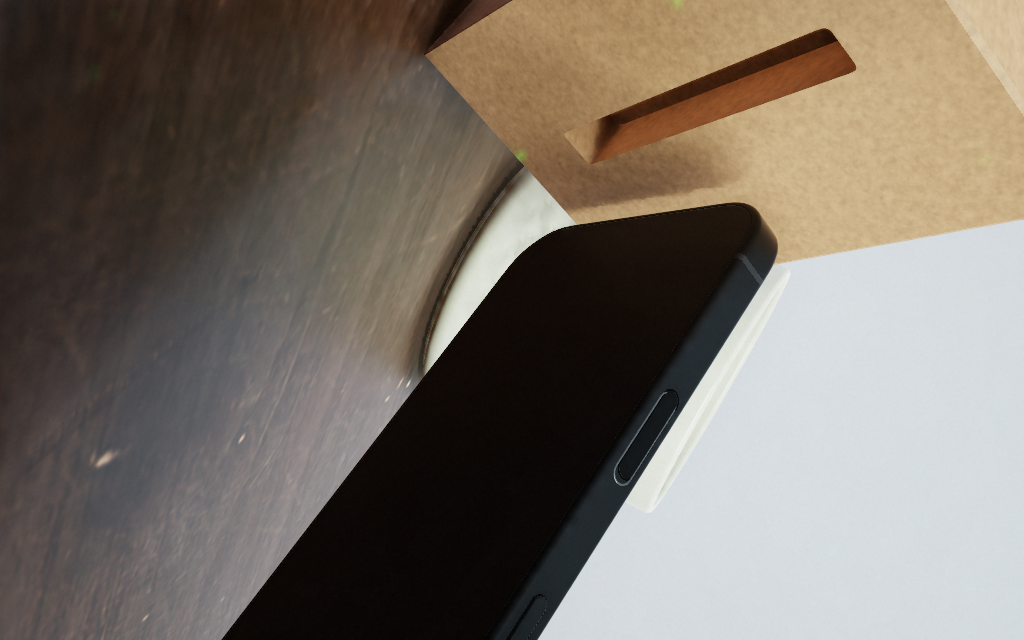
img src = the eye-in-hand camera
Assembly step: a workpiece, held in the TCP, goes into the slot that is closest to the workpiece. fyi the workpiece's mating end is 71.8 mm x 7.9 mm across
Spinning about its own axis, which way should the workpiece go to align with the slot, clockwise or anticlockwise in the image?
It should go anticlockwise.
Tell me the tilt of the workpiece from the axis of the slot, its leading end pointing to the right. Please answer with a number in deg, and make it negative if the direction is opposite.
0
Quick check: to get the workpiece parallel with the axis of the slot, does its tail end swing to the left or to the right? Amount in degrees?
0°
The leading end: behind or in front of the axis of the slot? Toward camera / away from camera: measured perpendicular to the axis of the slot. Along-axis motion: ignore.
behind
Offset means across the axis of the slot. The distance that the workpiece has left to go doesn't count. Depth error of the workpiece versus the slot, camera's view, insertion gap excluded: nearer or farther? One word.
farther
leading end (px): (653, 226)
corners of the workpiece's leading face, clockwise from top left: (554, 225), (751, 195), (773, 226), (574, 250)
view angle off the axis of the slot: 51°
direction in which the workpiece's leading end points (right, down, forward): [0.54, -0.73, 0.42]
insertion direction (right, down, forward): [0.54, -0.73, 0.42]
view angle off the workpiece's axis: 57°
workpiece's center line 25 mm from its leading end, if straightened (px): (590, 315)
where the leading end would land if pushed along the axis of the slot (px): (673, 197)
